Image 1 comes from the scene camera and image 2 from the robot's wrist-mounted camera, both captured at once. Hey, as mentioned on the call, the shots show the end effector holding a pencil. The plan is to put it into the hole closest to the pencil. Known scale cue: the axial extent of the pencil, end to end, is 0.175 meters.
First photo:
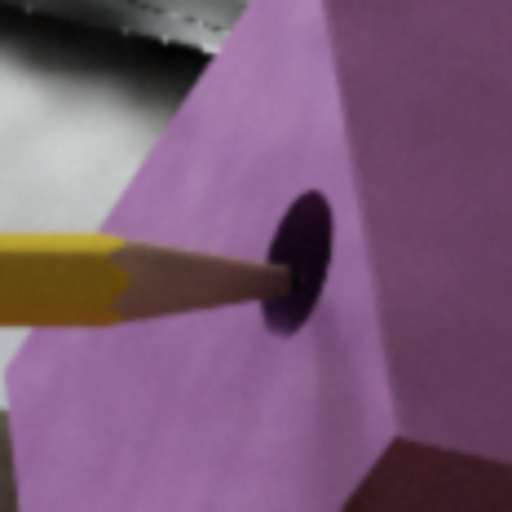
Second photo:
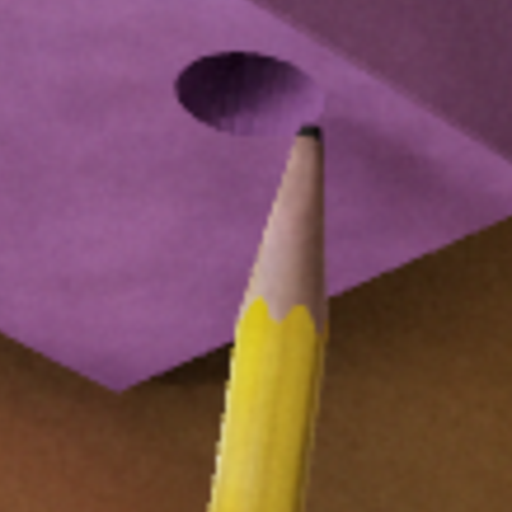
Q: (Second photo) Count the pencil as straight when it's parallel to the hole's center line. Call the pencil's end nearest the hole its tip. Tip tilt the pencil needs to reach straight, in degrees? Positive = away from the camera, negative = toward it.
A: +13°
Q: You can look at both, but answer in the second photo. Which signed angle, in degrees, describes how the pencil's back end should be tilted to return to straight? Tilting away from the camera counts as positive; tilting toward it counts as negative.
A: -13°
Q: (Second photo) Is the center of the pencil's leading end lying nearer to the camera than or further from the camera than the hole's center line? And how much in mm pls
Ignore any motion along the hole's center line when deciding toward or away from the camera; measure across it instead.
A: 0.3 mm further
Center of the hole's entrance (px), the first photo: (297, 265)
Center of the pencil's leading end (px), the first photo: (304, 281)
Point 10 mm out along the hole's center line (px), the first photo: (184, 237)
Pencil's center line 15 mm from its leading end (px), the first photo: (125, 281)
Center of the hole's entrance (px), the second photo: (249, 95)
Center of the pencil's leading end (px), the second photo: (311, 123)
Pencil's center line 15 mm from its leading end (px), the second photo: (283, 304)
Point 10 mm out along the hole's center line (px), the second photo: (230, 202)
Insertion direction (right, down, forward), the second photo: [0.12, -0.76, 0.64]
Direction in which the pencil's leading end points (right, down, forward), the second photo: [0.14, -0.88, 0.45]
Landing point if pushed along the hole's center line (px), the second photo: (314, 109)
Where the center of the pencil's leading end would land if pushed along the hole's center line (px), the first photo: (319, 285)
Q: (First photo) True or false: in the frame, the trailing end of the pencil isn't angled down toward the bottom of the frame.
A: False
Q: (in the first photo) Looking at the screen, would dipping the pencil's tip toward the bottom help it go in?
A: Yes
